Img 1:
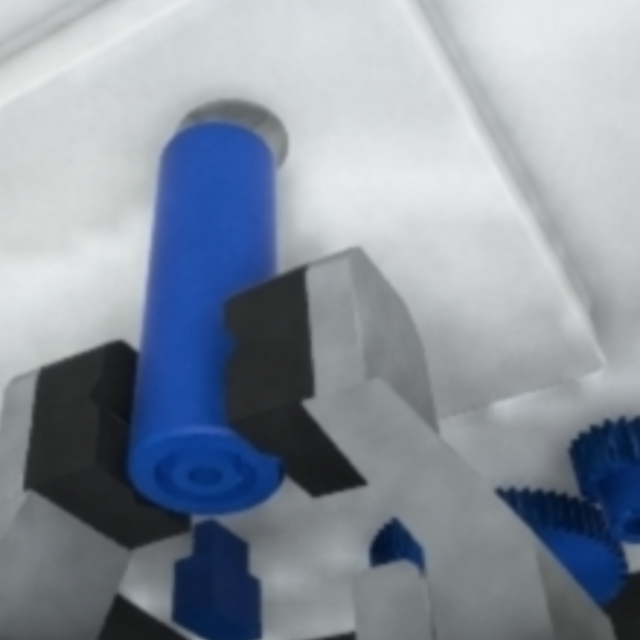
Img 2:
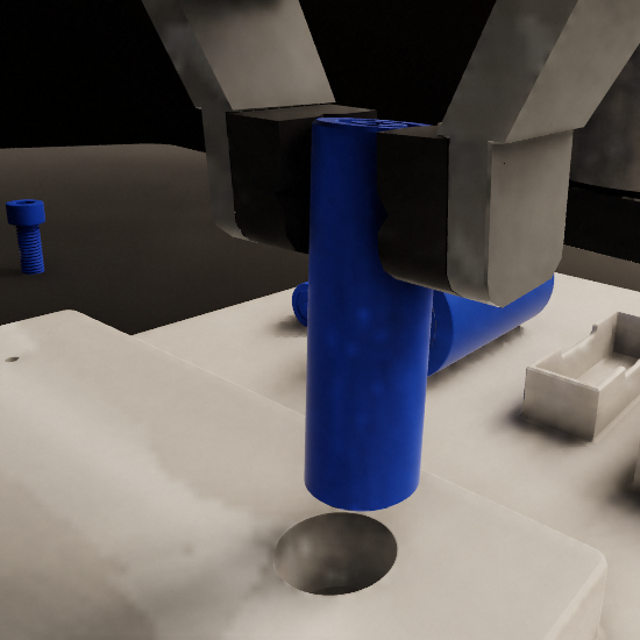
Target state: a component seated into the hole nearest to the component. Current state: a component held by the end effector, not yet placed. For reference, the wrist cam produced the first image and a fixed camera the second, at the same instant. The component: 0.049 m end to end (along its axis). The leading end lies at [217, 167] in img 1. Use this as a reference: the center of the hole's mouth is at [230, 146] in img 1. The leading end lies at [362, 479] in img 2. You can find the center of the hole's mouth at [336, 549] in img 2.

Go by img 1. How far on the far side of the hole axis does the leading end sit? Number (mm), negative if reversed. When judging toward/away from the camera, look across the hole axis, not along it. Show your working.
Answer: Img 1: leading end at [217, 167], hole at [230, 146]
Img 2: leading end at [362, 479], hole at [336, 549]
Let g be the gap along the axis, d the offset away from img 1's camera, and s the offset to the right in img 1
s ≈ -1.9 mm
In img 1 it looks 2.8 mm out along the axis: 0.64 g + 0.77 d + 0.01 s = 2.8
In img 2 it looks 9.0 mm out along the axis: 0.78 g - 0.15 d - 0.61 s = 9.0
Solving: g = 9.3 mm, d = -4.0 mm
Final answer: -4.0
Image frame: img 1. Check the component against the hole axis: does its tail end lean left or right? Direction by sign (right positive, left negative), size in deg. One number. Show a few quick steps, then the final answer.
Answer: Leading end at [217, 167]
30 mm back along its center line: [210, 333]
If it were straight, that would be at [214, 337]
The difference has a component of 3.2 px left
At about 8.63 px/mm, that's 3.2 / 8.63 = 0.4 mm
Its tail end leans asin(0.4 / 30) = 1° that way, so its leading end points right
Final answer: -1
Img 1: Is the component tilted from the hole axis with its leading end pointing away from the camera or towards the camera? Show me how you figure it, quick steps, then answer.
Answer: Leading end at [217, 167]
30 mm back along its center line: [210, 333]
If it were straight, that would be at [214, 337]
The difference has a component of 4.4 px towards the camera
At about 5.45 px/mm, that's 4.4 / 5.45 = 0.8 mm
Its tail end leans asin(0.8 / 30) = 2° that way, so its leading end points away from the camera
Final answer: away
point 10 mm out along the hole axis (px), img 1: [230, 193]
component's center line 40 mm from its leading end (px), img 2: [375, 197]
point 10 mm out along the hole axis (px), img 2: [337, 487]
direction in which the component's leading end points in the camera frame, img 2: [-0.08, 0.96, 0.26]
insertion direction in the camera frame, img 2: [-0.06, 0.96, 0.28]
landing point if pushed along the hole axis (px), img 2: [361, 535]
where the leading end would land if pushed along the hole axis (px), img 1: [217, 124]
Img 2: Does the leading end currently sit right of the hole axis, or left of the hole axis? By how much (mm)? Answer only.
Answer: right, 3.5 mm
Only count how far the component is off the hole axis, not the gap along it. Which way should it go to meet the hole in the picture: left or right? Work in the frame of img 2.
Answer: Left
